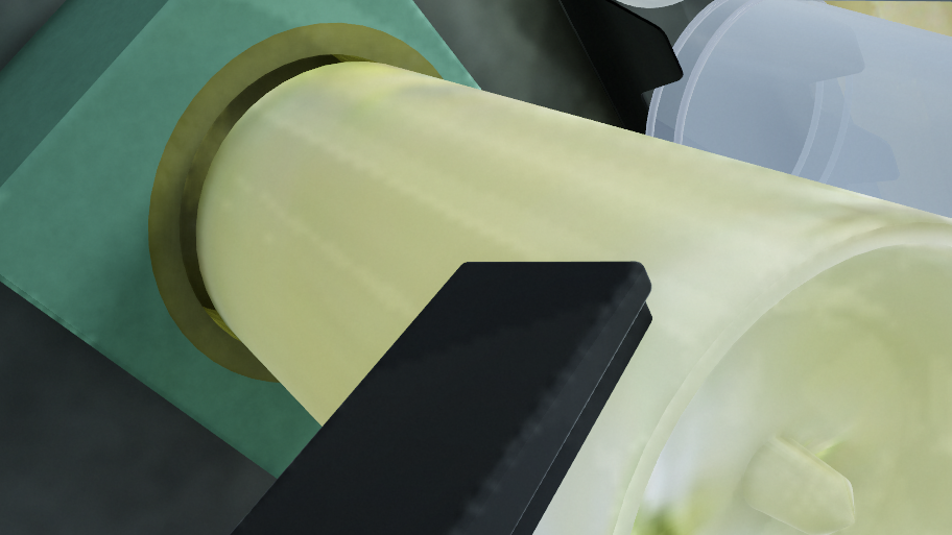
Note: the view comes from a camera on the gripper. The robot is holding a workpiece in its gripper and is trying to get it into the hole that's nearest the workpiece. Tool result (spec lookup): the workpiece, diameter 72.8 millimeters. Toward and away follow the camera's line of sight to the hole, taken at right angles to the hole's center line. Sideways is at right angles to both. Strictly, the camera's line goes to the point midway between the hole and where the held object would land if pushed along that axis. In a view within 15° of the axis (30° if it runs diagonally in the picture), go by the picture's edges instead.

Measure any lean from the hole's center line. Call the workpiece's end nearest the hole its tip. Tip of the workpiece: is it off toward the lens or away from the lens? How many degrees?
Away from the lens, 8°

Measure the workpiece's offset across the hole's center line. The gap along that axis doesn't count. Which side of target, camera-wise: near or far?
Near.
